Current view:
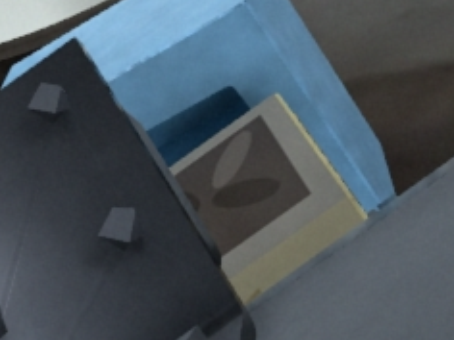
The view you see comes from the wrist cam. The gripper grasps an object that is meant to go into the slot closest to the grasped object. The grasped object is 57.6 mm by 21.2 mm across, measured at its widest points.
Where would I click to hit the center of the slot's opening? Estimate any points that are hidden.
x=165, y=163
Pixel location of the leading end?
x=208, y=180
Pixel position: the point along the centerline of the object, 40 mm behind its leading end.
x=246, y=266
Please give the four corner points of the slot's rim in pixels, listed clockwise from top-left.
x=55, y=180, x=232, y=83, x=276, y=145, x=104, y=236
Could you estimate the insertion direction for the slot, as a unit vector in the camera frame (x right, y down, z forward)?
[-0.02, -0.48, 0.88]
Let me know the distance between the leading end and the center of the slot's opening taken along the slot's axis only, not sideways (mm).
19 mm
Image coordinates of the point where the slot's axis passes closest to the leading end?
x=160, y=202
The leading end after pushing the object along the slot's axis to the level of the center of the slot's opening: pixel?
x=209, y=143
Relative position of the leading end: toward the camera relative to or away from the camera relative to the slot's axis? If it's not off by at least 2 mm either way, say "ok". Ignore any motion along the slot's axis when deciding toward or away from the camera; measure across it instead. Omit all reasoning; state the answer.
toward
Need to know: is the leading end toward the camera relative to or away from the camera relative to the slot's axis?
toward
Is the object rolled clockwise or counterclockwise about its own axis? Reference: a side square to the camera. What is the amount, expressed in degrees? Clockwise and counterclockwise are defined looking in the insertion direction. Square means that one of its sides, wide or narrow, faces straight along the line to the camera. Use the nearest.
counterclockwise, 12.8°
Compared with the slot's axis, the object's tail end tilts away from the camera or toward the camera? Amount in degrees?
toward, 5.5°
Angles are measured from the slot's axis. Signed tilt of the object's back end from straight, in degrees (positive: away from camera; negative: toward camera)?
-5.5°
